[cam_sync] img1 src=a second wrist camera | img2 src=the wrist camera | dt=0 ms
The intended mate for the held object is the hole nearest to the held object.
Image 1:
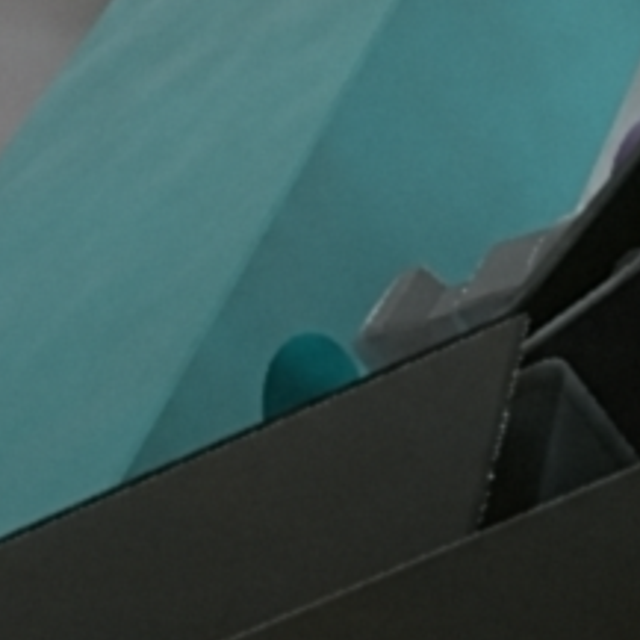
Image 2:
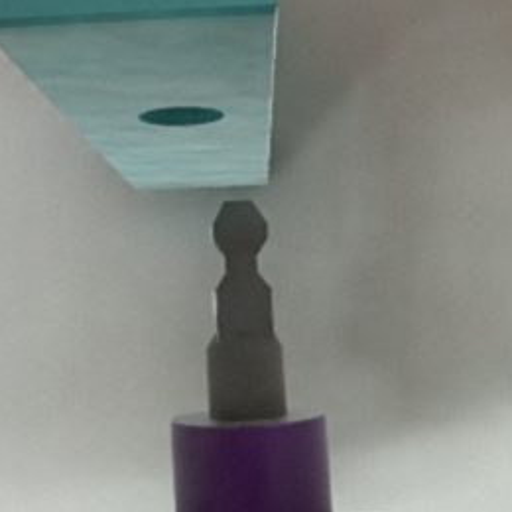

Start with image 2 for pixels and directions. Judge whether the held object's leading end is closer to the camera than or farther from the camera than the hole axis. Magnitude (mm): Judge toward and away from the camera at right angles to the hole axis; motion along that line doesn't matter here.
3.8 mm closer
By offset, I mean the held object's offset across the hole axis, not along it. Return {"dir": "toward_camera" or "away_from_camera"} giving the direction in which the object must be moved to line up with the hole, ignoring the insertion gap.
{"dir": "away_from_camera"}
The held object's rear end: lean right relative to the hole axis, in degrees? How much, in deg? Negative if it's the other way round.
0
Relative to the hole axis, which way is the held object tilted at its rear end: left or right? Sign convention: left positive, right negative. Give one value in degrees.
0
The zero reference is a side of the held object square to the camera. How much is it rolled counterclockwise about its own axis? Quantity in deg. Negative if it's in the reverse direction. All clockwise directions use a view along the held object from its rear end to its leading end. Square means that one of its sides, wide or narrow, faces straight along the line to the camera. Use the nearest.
-5
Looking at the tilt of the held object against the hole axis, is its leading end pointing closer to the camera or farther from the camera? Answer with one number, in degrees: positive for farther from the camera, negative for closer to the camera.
0
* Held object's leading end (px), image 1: (371, 348)
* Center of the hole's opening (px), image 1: (316, 412)
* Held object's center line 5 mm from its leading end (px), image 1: (432, 331)
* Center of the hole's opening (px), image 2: (181, 116)
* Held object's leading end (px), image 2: (236, 200)
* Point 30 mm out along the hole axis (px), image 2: (190, 364)
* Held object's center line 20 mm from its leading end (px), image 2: (245, 373)
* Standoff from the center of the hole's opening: 11.1 mm
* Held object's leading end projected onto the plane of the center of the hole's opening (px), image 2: (233, 108)
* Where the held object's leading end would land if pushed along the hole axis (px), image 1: (240, 386)
